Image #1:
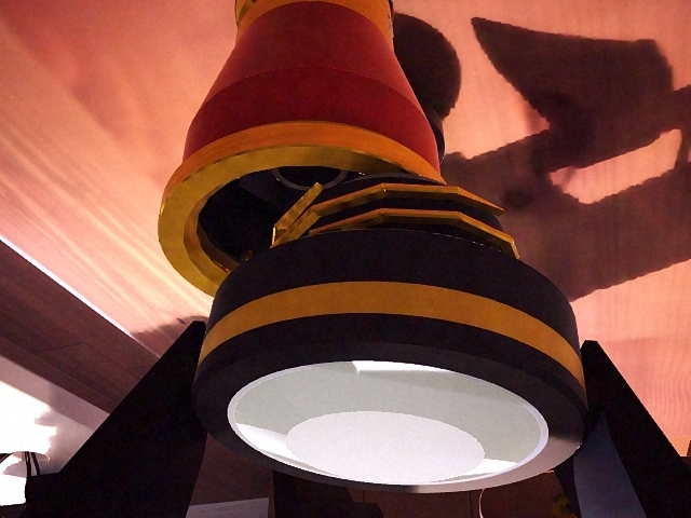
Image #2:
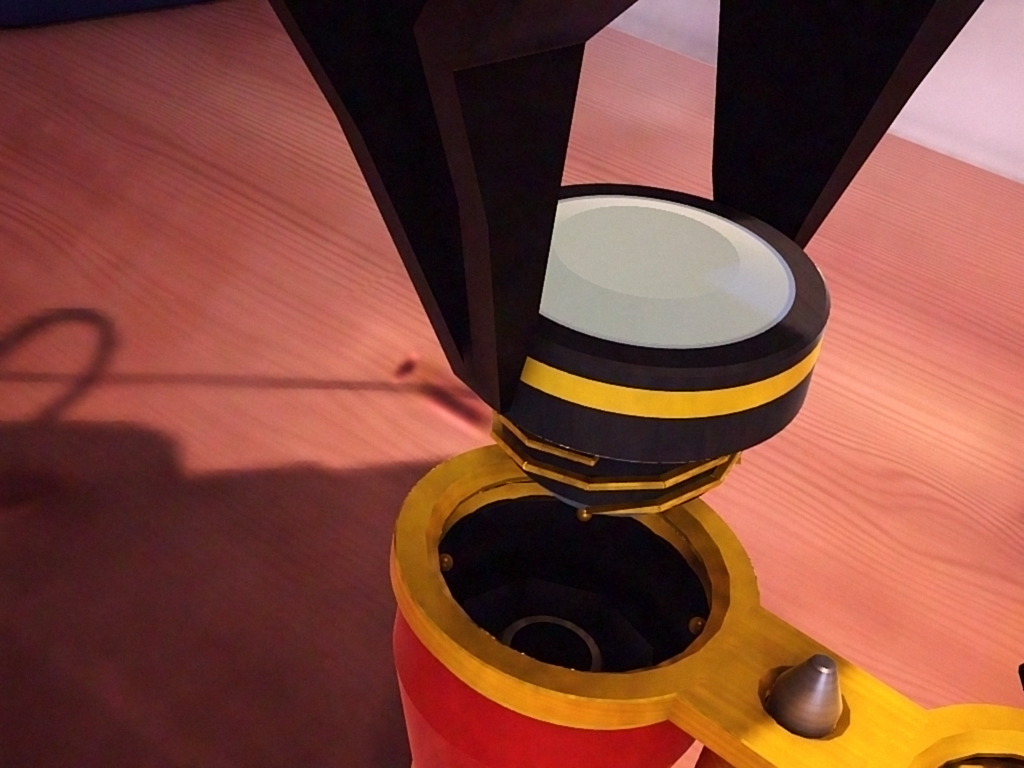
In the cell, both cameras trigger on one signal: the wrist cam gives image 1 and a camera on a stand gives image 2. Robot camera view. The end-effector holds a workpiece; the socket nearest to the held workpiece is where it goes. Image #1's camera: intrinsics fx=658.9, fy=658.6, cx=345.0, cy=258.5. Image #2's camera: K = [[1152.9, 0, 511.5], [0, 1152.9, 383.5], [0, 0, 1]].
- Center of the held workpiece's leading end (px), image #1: (395, 229)
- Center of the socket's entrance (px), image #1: (309, 248)
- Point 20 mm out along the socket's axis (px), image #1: (306, 347)
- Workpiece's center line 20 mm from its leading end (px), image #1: (389, 335)
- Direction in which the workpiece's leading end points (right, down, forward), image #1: [0.09, -0.81, 0.58]
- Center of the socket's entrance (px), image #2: (579, 554)
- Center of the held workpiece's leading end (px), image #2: (610, 458)
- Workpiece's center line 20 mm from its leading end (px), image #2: (628, 353)
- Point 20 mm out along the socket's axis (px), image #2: (610, 445)
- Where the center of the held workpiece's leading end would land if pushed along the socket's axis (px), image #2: (604, 480)
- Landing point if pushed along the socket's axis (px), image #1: (394, 208)
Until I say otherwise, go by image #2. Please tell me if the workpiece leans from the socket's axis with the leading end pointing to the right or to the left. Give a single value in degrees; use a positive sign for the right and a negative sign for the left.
+5
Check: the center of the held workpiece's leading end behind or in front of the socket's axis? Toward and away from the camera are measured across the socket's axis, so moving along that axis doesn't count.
Behind
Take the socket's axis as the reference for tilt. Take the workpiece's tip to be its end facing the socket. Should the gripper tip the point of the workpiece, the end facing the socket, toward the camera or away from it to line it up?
Toward the camera
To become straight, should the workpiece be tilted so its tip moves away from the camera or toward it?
It should be tilted so its tip moves toward the camera.
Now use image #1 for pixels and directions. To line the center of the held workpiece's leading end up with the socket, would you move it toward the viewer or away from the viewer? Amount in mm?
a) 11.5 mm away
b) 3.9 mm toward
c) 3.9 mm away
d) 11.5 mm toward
a
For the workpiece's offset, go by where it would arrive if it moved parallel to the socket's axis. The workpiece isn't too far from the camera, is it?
No, it isn't.
